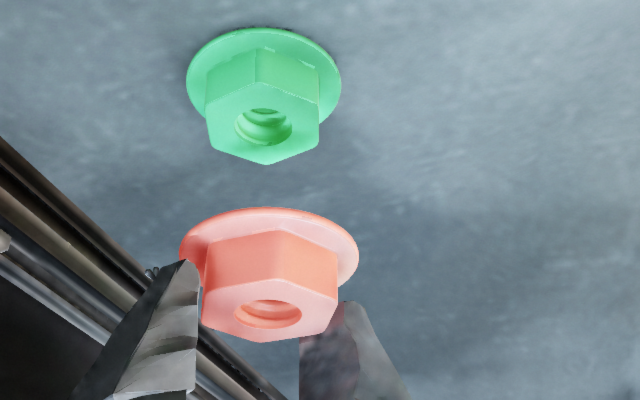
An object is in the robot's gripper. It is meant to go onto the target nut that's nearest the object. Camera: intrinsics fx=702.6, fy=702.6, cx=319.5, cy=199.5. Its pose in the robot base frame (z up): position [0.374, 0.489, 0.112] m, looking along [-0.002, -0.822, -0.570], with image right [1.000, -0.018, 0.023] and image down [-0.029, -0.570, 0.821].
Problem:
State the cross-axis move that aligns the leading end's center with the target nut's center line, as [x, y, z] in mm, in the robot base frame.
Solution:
[-1.8, 3.0, 0.0]
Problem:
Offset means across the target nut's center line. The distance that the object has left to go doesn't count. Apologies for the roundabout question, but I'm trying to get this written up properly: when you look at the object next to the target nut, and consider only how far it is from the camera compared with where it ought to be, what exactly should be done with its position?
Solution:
Move it closer to the camera
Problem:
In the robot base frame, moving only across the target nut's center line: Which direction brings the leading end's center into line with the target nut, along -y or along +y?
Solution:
+y
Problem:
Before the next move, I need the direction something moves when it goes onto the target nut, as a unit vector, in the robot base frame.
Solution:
[0.00, 0.00, -1.00]
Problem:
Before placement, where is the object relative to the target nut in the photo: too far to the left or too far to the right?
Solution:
It's too far to the right.
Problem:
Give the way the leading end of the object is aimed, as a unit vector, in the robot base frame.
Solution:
[0.01, 0.00, -1.00]
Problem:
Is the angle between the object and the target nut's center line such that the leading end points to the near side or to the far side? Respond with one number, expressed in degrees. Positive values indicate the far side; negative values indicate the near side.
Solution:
0
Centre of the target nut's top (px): x=262, y=128
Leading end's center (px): x=269, y=254
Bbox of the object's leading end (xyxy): [179, 204, 358, 295]
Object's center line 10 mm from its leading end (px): x=268, y=301
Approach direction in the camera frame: [-0.02, -0.82, 0.57]
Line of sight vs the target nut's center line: 49°
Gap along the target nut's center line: 29.4 mm
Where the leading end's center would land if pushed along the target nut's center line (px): x=272, y=137
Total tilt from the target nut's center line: 0°
